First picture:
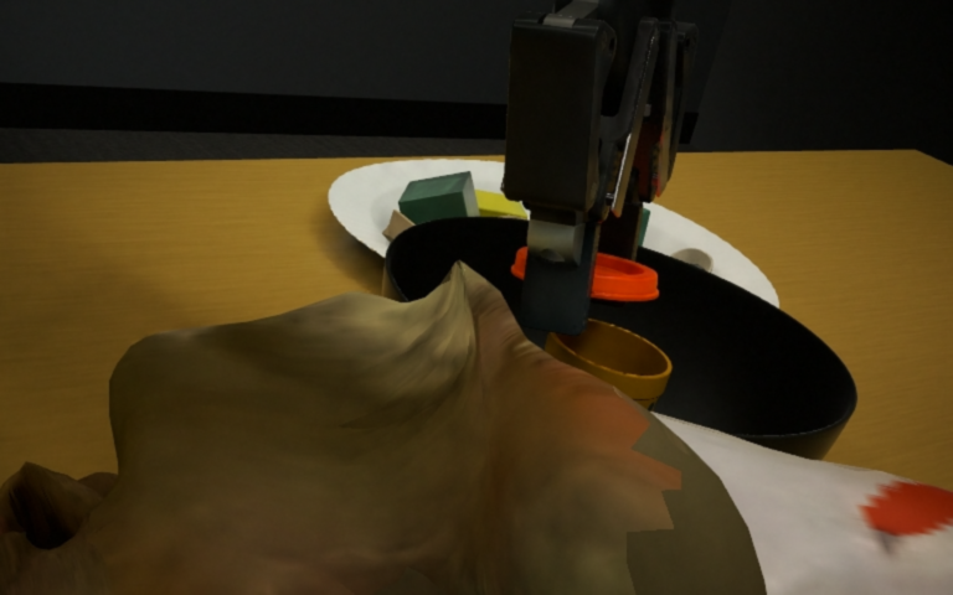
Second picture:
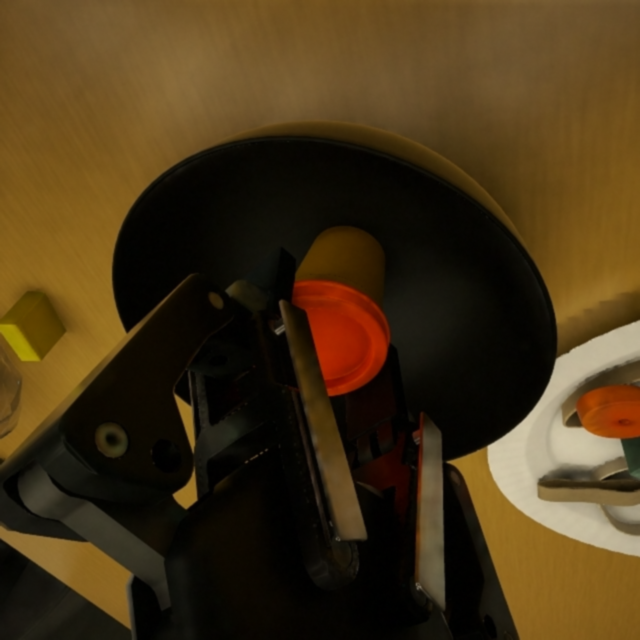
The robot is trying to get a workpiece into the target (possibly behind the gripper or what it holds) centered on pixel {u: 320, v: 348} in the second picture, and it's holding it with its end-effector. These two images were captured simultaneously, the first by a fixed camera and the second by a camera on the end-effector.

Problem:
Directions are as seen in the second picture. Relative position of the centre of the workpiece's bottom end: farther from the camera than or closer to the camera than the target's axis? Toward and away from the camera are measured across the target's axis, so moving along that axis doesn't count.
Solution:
Closer
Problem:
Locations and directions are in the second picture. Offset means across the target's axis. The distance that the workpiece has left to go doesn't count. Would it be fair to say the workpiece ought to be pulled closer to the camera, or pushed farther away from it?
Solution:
pushed
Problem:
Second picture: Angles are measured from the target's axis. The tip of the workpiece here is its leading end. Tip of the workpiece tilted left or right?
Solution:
Left
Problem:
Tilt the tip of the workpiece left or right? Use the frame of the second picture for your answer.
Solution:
Right
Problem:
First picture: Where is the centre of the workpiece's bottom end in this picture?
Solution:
[584, 284]
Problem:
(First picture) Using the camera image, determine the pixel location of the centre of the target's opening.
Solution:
[621, 319]
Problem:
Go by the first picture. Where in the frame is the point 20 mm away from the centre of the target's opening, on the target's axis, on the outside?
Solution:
[637, 267]
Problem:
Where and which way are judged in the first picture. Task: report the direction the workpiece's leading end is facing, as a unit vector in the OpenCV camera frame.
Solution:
[-0.17, 0.97, 0.18]
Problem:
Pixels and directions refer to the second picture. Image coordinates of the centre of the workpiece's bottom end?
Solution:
[316, 336]
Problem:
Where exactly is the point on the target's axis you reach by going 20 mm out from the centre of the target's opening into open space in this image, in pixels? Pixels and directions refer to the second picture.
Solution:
[309, 386]
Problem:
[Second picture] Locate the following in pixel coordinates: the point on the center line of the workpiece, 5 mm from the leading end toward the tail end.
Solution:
[316, 346]
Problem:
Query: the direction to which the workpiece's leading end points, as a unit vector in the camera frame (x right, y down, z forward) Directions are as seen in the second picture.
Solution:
[0.01, -0.69, 0.73]
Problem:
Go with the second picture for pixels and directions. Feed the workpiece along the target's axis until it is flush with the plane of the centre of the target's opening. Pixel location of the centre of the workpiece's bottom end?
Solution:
[323, 314]
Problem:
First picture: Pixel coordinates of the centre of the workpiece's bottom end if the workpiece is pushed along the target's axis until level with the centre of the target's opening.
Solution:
[575, 315]
